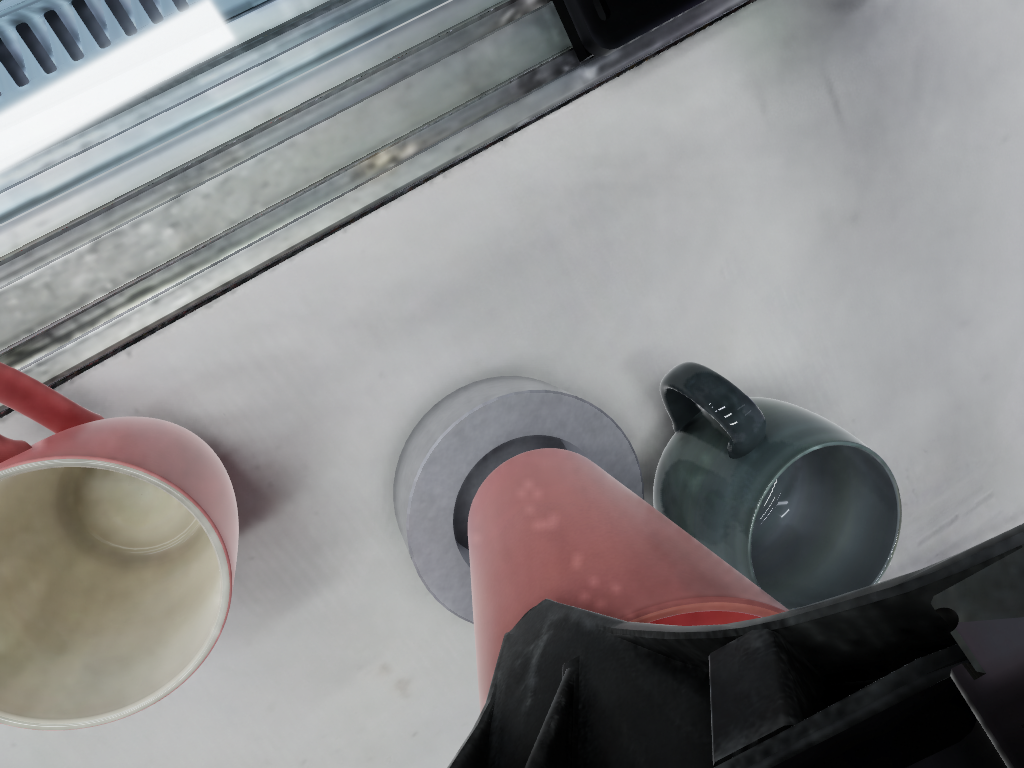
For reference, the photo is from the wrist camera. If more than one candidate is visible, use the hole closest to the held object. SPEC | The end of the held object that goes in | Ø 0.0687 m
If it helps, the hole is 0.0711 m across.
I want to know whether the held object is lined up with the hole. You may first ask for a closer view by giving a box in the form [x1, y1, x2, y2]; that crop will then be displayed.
[320, 280, 680, 640]
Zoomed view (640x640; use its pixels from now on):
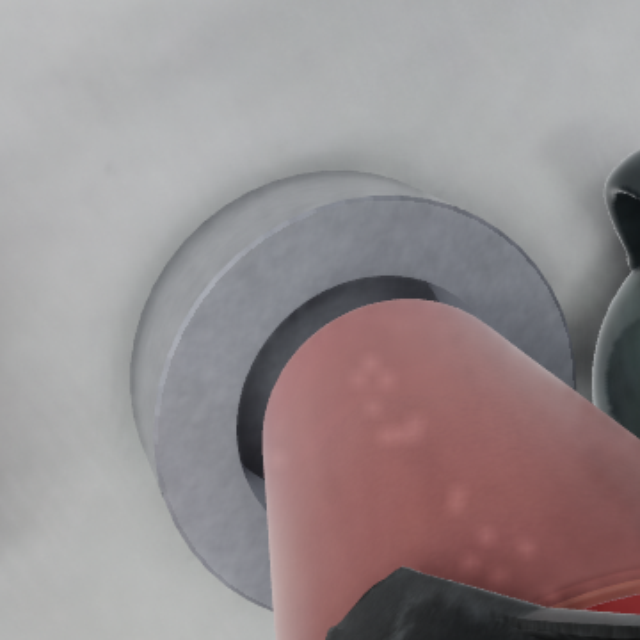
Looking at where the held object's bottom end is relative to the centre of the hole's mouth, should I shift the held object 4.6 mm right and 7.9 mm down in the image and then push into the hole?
Not yet. Swing the held object's tail end 6° right and 6° up in the image, pivoting on its leading end. Then make that move, and slide it straight in.
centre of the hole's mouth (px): (376, 415)
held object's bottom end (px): (394, 422)
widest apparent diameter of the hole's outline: 288 px
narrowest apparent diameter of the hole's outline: 255 px
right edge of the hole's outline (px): (508, 400)
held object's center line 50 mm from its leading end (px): (458, 540)
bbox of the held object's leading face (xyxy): [262, 297, 521, 541]
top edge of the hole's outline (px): (377, 275)
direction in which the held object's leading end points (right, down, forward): [-0.20, -0.26, 0.94]
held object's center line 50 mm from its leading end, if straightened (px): (484, 513)
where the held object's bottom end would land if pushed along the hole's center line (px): (359, 386)
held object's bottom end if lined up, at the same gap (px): (413, 453)
